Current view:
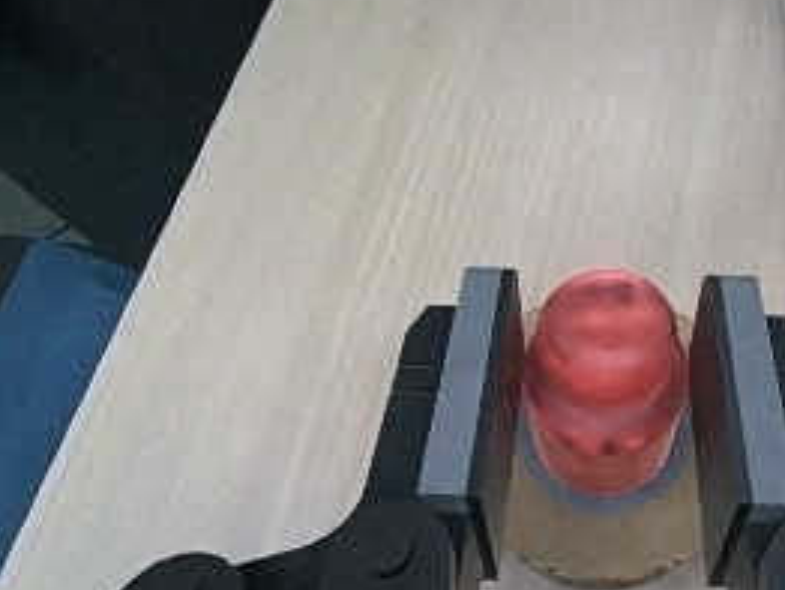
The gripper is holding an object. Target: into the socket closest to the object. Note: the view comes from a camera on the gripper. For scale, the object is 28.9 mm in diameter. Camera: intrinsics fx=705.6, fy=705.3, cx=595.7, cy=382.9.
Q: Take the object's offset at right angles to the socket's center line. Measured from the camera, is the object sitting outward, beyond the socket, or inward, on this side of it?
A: Inward
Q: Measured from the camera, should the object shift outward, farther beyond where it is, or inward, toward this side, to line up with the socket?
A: Outward
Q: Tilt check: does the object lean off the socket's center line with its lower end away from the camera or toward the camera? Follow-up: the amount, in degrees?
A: 0°
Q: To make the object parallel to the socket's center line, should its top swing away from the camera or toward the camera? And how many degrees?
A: 0°
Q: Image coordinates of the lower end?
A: (603, 429)
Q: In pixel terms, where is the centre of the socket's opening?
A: (603, 425)
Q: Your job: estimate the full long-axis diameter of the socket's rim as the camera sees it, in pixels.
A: 144 px
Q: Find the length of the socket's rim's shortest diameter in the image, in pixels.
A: 137 px
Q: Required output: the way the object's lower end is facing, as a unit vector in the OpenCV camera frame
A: [0.00, 0.35, 0.94]
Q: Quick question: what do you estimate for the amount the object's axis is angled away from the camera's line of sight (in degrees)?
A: 17°
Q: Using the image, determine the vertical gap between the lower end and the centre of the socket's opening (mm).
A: 3 mm
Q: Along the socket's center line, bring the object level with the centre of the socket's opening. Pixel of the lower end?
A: (603, 433)
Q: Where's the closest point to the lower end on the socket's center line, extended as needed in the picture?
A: (603, 421)
